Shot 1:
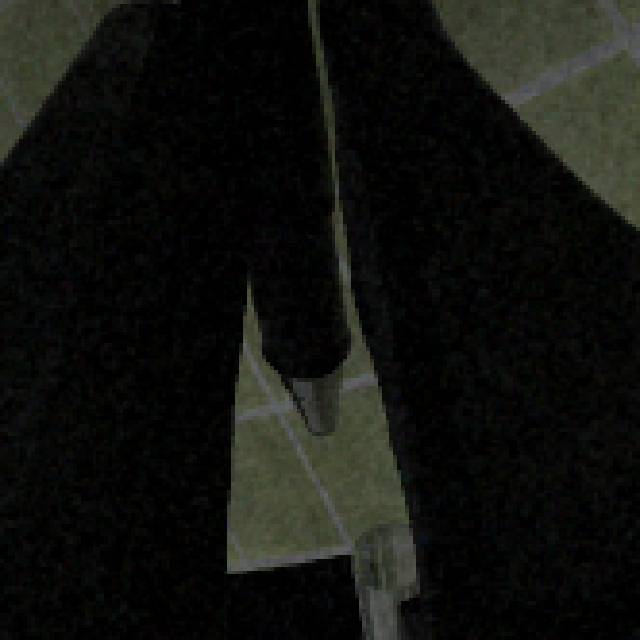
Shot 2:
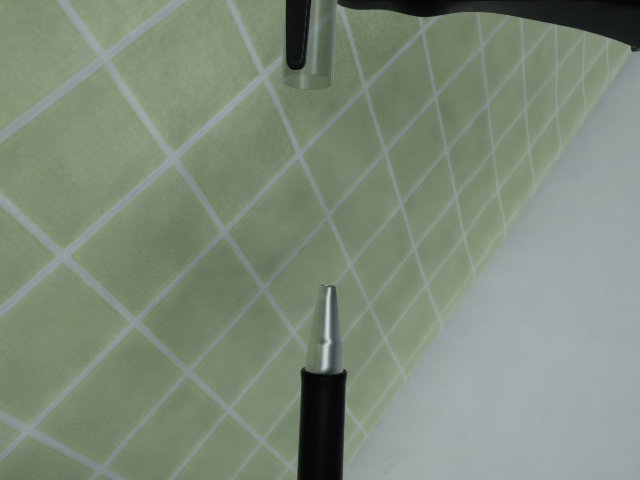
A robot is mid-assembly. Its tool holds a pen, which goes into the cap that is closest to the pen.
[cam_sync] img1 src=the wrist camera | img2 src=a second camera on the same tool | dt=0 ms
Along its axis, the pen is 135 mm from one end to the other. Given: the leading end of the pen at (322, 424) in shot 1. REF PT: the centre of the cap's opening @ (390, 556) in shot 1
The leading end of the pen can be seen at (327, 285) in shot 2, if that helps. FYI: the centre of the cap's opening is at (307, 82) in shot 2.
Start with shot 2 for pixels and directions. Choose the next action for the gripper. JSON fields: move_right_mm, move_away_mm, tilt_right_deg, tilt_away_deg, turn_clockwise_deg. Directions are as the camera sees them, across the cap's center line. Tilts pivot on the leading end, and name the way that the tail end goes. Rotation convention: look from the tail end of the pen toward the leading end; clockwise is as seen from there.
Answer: {"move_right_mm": -5.4, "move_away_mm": 2.1, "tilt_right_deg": 0, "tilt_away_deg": 0, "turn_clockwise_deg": 0}

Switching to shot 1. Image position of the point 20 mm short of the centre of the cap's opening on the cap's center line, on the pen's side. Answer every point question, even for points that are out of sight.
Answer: (382, 481)

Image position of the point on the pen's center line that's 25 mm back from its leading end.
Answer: (296, 284)

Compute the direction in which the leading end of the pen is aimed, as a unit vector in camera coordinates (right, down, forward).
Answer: [0.10, 0.75, 0.66]

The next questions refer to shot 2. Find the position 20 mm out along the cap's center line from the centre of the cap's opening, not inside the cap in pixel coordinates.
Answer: (302, 188)

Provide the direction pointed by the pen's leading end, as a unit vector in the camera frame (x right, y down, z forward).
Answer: [0.04, -1.00, 0.02]

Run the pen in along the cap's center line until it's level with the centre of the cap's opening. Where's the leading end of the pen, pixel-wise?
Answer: (336, 80)

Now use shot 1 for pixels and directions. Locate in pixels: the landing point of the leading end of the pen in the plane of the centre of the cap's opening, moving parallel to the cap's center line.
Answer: (348, 575)

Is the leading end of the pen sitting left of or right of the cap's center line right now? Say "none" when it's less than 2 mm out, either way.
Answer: left

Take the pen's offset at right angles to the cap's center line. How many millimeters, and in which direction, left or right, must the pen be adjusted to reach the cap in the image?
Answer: 5 mm, right

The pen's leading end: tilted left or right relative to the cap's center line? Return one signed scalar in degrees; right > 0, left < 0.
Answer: 0
